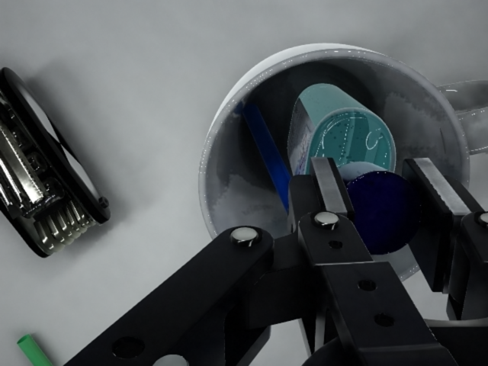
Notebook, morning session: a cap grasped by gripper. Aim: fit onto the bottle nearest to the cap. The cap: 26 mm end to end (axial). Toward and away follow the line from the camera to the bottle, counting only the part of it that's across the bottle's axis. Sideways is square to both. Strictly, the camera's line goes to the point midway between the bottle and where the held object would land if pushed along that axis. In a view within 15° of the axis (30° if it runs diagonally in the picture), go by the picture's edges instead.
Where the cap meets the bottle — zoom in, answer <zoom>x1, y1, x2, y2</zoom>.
<zoom>250, 100, 400, 250</zoom>
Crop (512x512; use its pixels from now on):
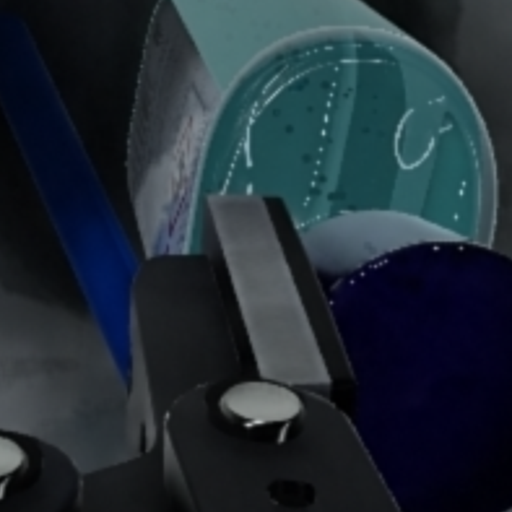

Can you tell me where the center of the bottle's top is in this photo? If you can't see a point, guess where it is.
(347,294)

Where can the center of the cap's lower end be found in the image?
(371,331)

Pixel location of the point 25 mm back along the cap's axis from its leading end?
(437,385)

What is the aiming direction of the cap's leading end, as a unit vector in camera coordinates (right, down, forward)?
[0.00, -0.14, 0.99]

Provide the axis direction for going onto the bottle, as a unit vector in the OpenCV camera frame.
[0.01, -0.29, 0.96]

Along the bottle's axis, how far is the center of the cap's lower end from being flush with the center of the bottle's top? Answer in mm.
17.1 mm

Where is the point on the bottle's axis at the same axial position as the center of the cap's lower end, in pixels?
(380,350)

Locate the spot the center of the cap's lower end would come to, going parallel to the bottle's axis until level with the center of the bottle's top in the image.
(340,277)

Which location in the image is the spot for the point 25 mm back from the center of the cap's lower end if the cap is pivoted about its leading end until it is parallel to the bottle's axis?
(431,432)

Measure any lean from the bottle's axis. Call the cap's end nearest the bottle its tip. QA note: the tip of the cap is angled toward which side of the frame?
Left

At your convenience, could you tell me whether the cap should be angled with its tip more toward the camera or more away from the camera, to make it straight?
Toward

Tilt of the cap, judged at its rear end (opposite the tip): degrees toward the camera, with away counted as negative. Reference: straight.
7.2°

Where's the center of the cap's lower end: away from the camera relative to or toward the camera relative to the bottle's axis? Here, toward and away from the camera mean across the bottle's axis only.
Toward

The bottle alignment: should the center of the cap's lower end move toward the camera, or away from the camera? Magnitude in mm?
Away, 2.0 mm
